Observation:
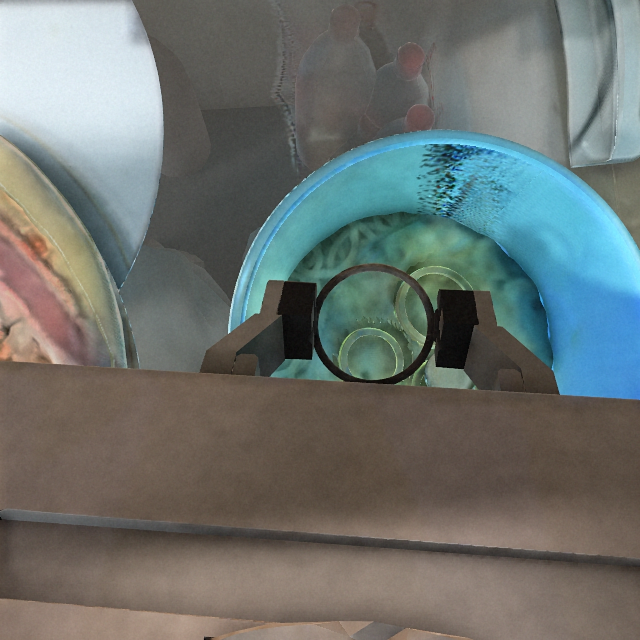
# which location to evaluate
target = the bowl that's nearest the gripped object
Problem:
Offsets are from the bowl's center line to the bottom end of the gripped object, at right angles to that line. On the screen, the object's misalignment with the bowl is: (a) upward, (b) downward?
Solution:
(a) upward
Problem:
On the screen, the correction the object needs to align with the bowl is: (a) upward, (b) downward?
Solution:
(b) downward
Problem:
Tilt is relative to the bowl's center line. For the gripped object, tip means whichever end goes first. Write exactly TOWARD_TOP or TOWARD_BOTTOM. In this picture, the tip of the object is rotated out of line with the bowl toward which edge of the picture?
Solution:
TOWARD_TOP
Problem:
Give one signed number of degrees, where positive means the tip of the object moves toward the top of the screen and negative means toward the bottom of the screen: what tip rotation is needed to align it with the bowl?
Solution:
-9
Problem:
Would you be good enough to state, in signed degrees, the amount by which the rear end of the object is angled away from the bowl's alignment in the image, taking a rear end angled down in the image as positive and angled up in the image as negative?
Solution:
+9°
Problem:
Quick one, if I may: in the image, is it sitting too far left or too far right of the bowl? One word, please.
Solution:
left
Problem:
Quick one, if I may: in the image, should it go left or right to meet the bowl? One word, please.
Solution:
right
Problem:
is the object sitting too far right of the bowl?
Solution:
no
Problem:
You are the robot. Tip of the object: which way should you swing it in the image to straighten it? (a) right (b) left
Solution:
b
